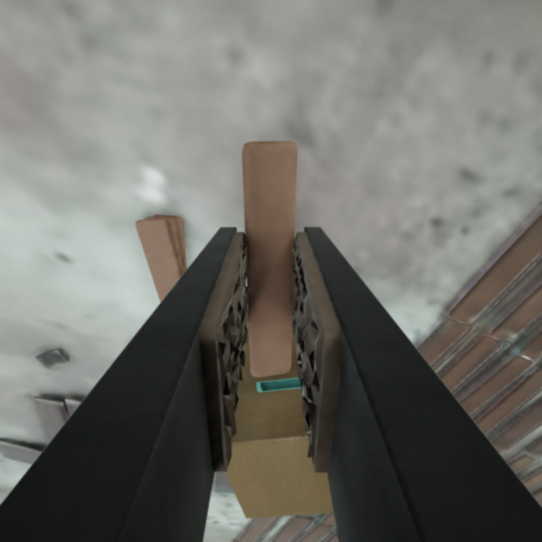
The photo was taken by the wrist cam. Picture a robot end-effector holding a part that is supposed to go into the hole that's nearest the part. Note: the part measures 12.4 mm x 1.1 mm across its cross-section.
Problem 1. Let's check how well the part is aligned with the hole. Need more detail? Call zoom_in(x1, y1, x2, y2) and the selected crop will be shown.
zoom_in(120, 210, 390, 480)
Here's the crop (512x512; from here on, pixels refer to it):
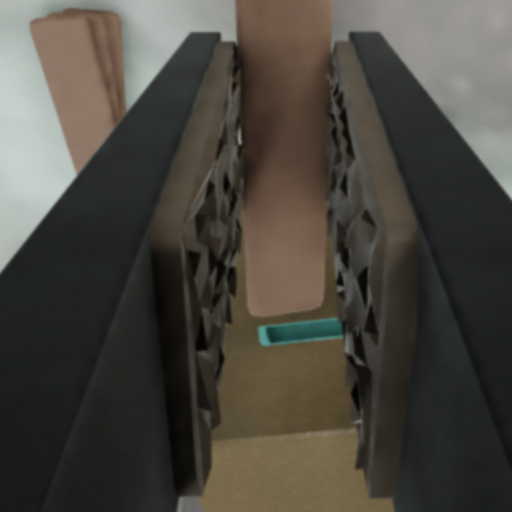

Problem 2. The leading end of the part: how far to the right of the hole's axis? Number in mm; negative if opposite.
-2.5

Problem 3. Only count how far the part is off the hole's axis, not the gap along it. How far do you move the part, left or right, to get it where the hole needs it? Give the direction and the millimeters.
2.5 mm right

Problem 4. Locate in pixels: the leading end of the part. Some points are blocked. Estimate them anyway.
(286, 313)

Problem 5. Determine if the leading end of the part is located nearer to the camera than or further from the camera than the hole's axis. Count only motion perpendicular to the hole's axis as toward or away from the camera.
nearer

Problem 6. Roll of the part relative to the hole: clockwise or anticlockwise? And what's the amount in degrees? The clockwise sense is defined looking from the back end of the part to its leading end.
anticlockwise, 13 deg

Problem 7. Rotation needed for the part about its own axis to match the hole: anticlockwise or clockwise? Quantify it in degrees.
clockwise, 13 deg

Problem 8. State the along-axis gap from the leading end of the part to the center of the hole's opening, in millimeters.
10.3 mm

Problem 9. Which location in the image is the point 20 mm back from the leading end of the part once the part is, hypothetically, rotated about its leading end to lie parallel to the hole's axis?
(261, 216)

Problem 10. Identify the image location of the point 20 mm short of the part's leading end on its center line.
(286, 207)

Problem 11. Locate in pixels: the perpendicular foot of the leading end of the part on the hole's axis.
(296, 288)

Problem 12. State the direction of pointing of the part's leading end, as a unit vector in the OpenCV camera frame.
[0.00, 0.91, 0.42]

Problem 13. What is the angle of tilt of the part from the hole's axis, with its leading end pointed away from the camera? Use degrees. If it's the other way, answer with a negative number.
-3

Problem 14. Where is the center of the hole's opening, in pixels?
(306, 331)

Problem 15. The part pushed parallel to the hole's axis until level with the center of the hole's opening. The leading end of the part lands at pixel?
(298, 355)

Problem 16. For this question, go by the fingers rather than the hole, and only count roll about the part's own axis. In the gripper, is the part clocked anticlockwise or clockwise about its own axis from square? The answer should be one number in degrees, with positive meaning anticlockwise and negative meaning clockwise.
+11

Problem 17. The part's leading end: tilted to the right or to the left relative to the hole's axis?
left

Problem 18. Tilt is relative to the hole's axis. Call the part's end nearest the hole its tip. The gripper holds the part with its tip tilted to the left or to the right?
The tip is tilted to the left.
